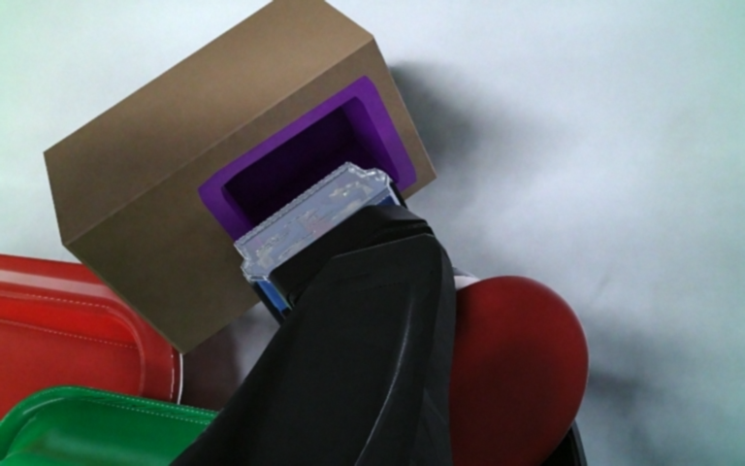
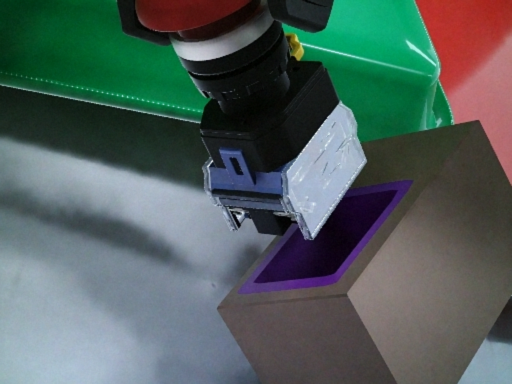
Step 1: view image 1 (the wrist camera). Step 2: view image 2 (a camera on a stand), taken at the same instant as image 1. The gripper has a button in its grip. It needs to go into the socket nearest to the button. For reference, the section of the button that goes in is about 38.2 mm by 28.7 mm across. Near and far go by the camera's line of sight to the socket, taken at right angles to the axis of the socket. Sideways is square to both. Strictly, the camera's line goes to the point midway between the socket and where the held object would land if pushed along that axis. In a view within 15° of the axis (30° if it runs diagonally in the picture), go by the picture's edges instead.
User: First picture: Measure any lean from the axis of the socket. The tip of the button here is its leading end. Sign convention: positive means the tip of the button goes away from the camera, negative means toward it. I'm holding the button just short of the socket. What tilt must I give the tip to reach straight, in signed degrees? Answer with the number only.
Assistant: -12
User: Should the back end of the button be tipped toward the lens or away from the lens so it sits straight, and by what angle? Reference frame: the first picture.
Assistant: Away from the lens, 12°
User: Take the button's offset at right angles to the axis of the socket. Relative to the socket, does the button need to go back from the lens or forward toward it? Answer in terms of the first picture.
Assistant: Forward toward the lens, 8.8 mm.
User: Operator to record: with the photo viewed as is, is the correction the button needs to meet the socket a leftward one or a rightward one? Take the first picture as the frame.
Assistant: Rightward
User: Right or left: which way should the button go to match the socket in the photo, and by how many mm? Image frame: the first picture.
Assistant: Right, 8.1 mm
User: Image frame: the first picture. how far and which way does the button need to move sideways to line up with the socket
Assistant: 8.1 mm right
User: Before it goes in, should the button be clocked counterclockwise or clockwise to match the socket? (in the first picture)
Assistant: counterclockwise
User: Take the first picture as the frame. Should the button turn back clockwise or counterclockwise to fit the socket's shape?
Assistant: counterclockwise
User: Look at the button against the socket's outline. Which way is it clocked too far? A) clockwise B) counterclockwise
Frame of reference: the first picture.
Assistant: A
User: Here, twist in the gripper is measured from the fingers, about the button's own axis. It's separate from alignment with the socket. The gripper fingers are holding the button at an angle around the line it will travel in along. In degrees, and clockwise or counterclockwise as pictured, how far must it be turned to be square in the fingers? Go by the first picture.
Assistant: 7 degrees, counterclockwise
